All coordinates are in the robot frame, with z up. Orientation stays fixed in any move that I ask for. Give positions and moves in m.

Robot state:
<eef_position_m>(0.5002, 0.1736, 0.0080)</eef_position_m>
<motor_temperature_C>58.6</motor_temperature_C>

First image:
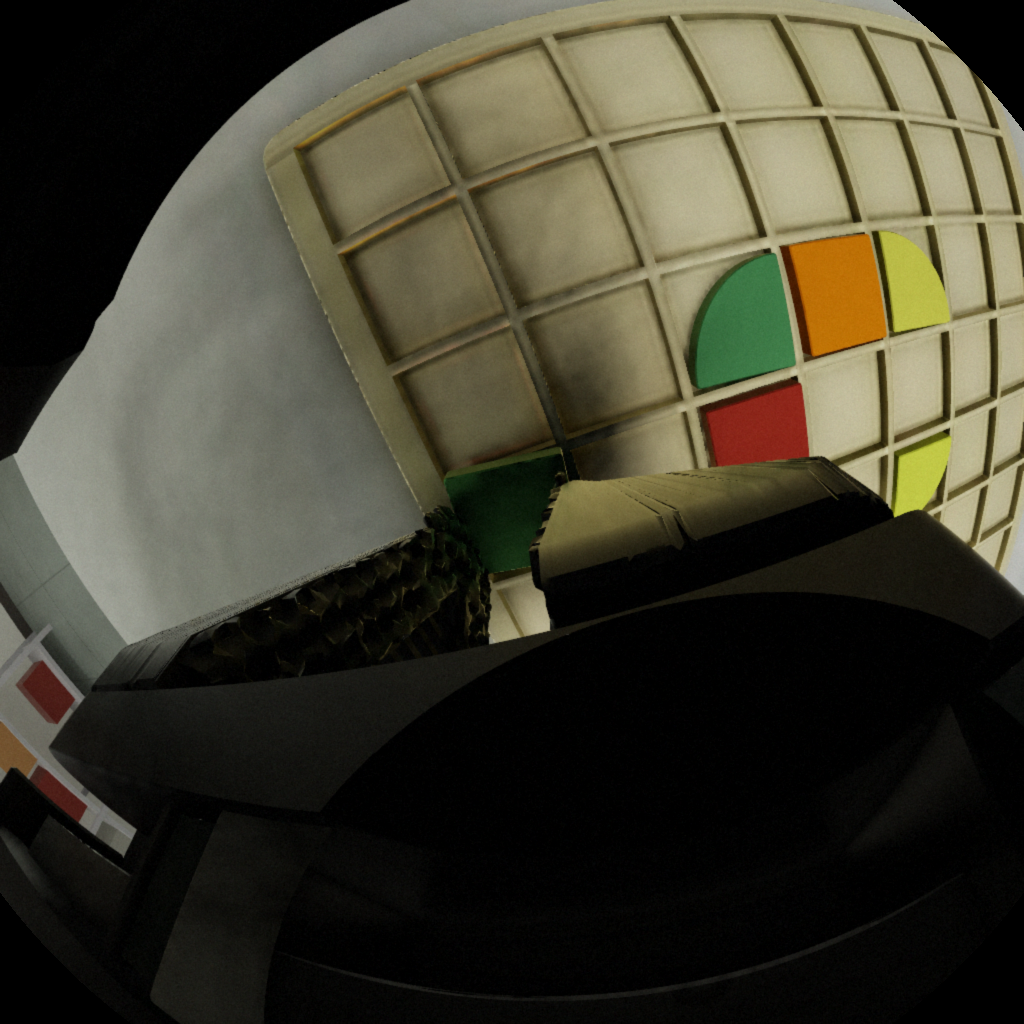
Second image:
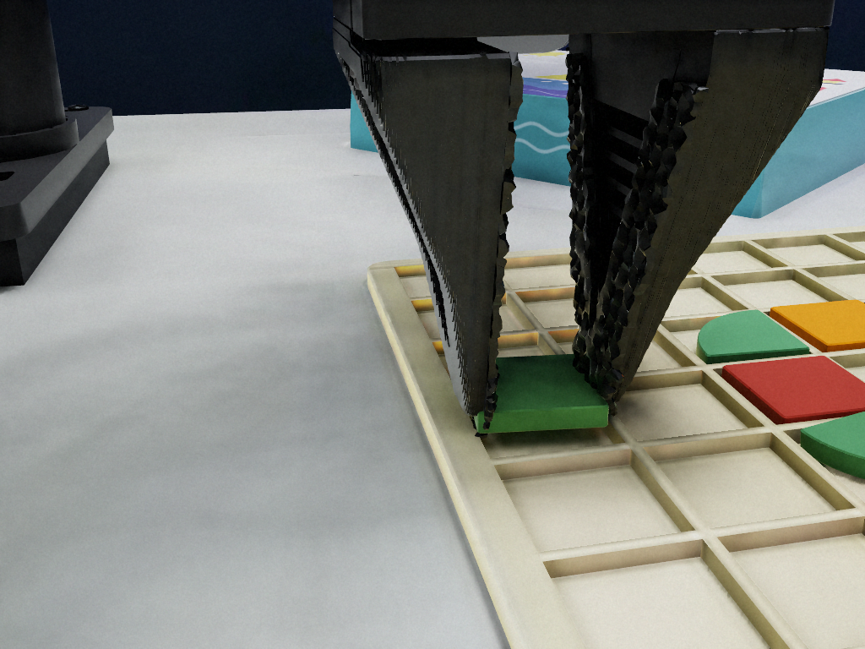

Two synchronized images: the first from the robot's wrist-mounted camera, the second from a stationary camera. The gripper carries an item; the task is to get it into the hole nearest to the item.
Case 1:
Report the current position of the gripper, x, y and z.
(0.5002, 0.1736, 0.0080)
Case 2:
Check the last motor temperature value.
58.6 C
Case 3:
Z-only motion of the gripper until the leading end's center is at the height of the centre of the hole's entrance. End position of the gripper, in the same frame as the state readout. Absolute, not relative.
(0.5002, 0.1736, 0.0066)
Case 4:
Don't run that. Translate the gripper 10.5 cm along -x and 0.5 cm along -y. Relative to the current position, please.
(-0.1050, -0.0050, 0.0000)
